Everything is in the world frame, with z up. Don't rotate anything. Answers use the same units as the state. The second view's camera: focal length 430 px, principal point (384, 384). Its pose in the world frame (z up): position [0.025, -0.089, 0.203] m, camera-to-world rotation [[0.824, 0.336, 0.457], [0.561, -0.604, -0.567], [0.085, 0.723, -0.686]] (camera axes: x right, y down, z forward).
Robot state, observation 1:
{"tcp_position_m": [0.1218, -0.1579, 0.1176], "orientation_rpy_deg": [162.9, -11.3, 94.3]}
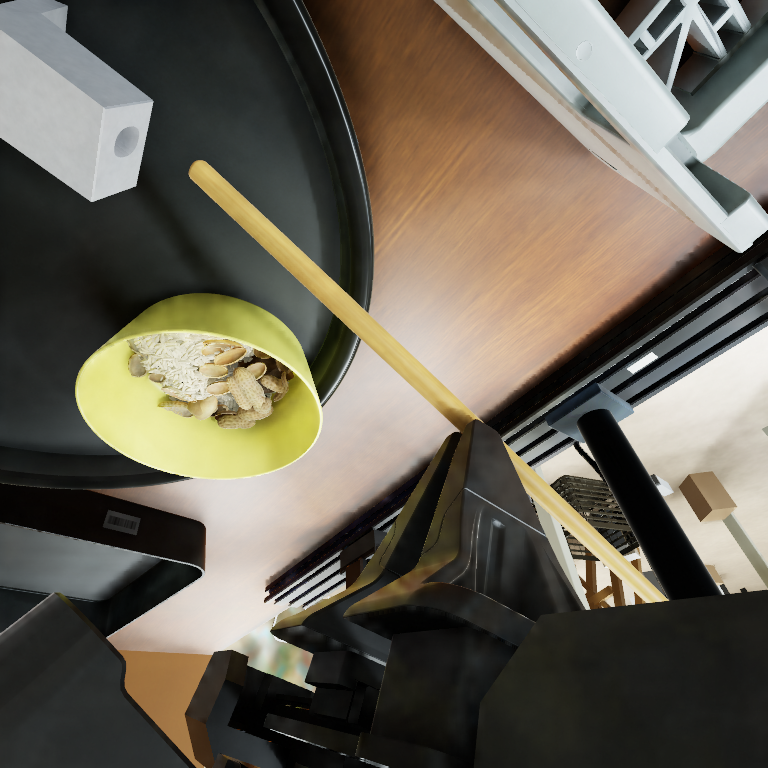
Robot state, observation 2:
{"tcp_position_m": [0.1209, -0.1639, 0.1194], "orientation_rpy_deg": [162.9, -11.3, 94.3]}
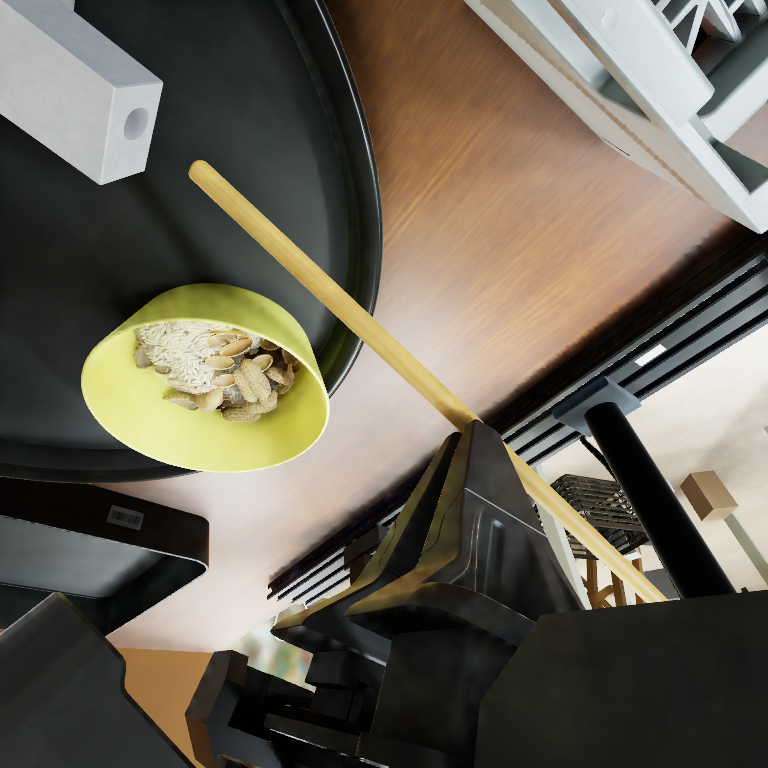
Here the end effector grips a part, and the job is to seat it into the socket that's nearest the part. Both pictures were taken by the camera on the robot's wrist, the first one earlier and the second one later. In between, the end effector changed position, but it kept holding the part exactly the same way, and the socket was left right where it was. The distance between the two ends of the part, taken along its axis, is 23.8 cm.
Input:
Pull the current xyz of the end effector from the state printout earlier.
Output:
[0.1209, -0.1639, 0.1194]
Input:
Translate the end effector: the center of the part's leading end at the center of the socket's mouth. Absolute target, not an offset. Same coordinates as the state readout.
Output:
[0.1013, -0.1650, 0.1103]
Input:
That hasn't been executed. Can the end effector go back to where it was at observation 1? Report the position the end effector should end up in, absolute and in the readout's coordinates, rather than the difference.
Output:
[0.1218, -0.1579, 0.1176]
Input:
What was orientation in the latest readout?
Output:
[162.9, -11.3, 94.3]
